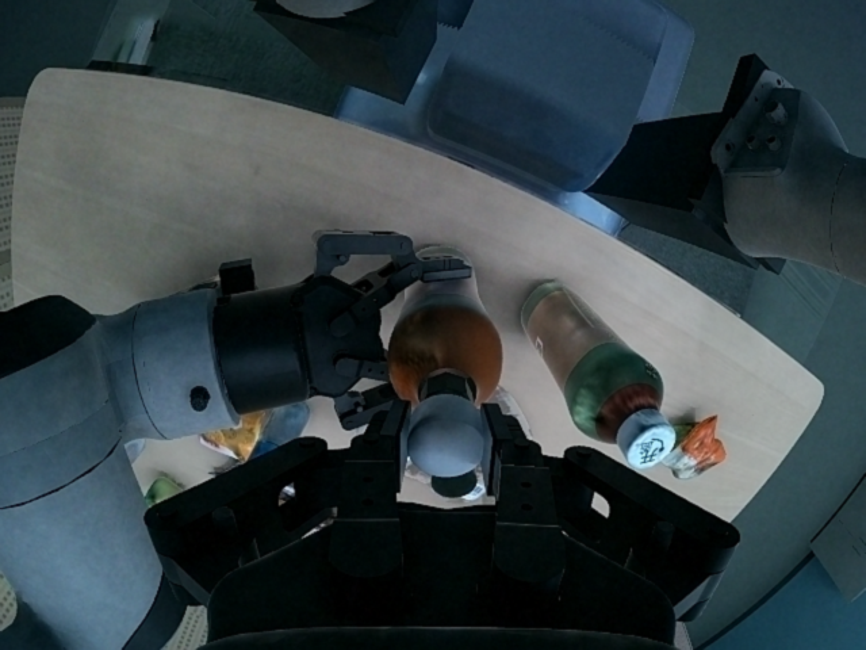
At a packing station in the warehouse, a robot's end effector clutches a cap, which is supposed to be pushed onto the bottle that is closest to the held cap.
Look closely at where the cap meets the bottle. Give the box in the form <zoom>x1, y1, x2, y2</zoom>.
<zoom>380, 350, 520, 490</zoom>
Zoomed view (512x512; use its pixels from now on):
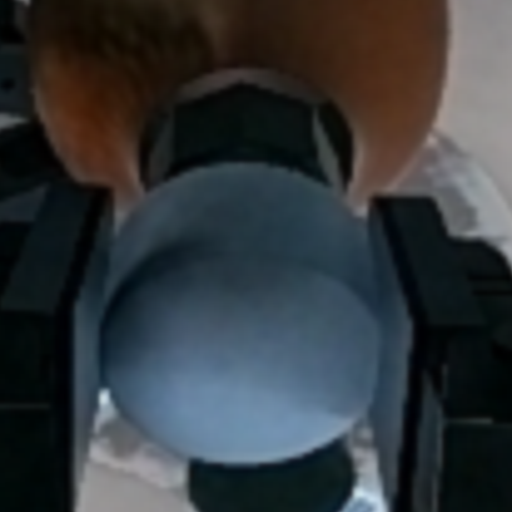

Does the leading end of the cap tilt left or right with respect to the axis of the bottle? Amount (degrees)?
2° right

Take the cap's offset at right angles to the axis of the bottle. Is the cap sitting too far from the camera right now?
No

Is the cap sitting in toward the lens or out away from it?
in

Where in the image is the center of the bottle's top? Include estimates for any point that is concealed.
(245, 221)

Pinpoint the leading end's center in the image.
(242, 269)

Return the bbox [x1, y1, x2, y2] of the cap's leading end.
[109, 158, 375, 368]

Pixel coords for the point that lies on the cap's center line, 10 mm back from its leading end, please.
(242, 324)

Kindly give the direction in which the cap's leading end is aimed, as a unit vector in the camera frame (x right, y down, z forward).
[0.04, -0.38, 0.92]

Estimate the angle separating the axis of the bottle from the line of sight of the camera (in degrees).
35

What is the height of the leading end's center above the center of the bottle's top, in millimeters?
13.6

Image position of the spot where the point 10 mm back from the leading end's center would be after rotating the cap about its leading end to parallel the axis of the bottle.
(245, 324)

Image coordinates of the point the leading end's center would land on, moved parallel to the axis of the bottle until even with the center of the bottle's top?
(238, 202)

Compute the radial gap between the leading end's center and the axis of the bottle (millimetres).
3.0
